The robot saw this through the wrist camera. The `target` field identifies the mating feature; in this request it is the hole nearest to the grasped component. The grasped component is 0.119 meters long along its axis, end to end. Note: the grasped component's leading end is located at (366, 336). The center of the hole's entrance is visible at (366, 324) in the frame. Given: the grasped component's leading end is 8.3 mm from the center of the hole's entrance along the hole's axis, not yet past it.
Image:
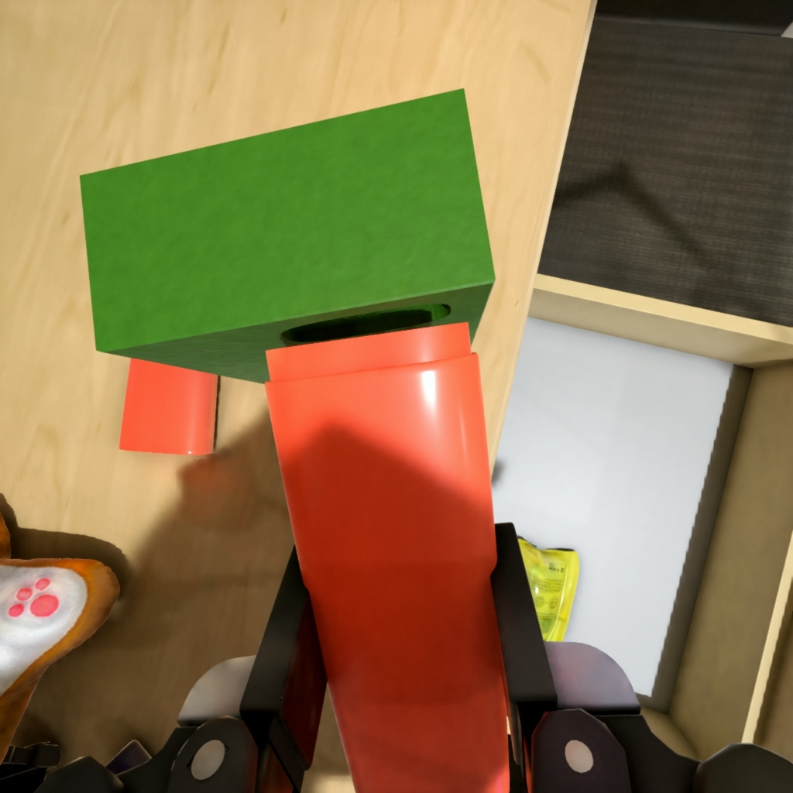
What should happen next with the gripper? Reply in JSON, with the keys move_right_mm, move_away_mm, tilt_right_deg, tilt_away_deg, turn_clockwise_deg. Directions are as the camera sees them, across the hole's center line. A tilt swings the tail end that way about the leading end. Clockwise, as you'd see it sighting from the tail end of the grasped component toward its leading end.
{"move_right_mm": 0.4, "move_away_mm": 23.3, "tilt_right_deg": 0, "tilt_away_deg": -12, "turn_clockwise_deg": 0}
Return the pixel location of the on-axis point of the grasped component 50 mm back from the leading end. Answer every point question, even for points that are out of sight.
(400, 565)
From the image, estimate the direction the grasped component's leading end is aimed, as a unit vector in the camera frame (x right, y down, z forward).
[-0.14, -0.98, -0.14]
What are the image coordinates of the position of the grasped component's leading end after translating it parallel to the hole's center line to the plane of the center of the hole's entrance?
(360, 296)
